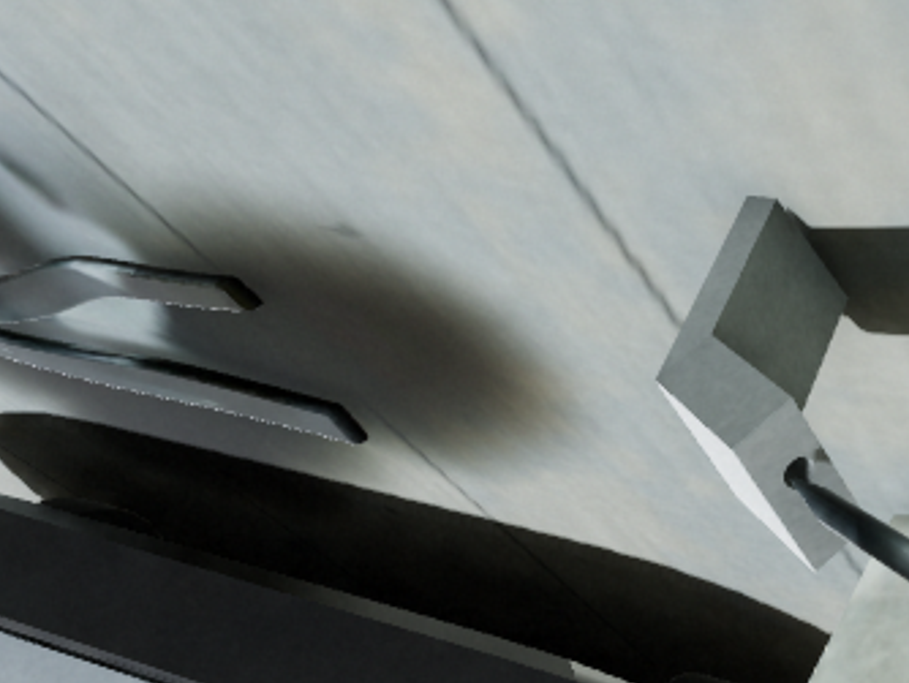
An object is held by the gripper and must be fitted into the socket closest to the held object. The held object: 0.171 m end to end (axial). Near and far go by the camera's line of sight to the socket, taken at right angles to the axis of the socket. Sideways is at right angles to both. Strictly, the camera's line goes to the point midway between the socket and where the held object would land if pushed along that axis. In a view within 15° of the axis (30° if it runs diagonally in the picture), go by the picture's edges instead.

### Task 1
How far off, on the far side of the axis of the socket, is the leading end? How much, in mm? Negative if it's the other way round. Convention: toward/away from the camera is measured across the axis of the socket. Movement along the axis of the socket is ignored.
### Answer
0
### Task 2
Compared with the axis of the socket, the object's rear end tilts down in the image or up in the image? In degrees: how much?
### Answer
up, 5 deg
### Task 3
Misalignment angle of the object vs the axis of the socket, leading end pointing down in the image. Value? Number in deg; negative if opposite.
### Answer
5
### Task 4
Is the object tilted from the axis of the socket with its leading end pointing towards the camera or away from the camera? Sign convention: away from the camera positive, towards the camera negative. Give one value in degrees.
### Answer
11
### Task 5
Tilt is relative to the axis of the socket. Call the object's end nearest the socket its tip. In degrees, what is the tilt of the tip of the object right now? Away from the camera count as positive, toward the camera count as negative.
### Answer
+11°
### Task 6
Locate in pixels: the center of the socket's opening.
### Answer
(799, 473)
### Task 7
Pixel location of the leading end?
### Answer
(799, 489)
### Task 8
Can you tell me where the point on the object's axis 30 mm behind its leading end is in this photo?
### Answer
(879, 541)
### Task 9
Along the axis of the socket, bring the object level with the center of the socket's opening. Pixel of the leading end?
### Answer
(790, 481)
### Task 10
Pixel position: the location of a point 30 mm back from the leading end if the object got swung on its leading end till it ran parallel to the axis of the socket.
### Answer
(890, 570)
